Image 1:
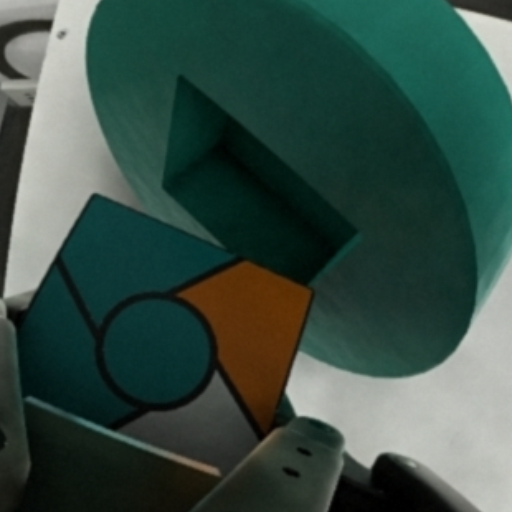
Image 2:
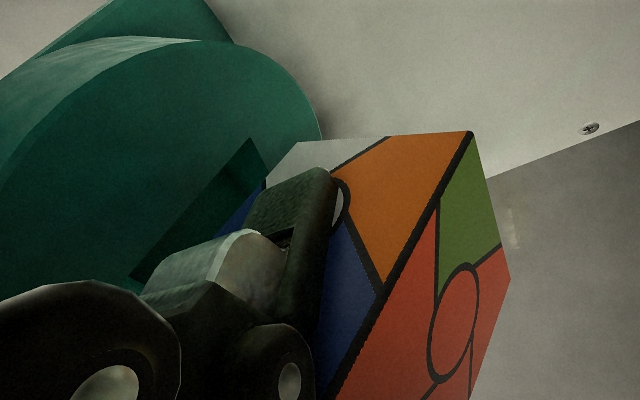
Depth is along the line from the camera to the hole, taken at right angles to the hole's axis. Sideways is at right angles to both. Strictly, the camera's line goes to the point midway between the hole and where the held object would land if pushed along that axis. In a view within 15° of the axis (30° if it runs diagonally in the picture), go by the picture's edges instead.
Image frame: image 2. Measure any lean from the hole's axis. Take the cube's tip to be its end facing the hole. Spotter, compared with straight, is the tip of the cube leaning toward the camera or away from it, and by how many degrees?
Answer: Away from the camera, 23°
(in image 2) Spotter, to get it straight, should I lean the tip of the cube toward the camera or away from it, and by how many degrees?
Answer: Toward the camera, 23°
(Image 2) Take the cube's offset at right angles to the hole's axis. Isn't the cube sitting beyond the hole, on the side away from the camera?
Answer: No
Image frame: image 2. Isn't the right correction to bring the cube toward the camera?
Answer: No
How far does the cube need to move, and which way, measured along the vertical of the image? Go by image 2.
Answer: 5.4 mm toward the bottom
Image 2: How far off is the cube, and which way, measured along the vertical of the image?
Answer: 5.4 mm toward the top
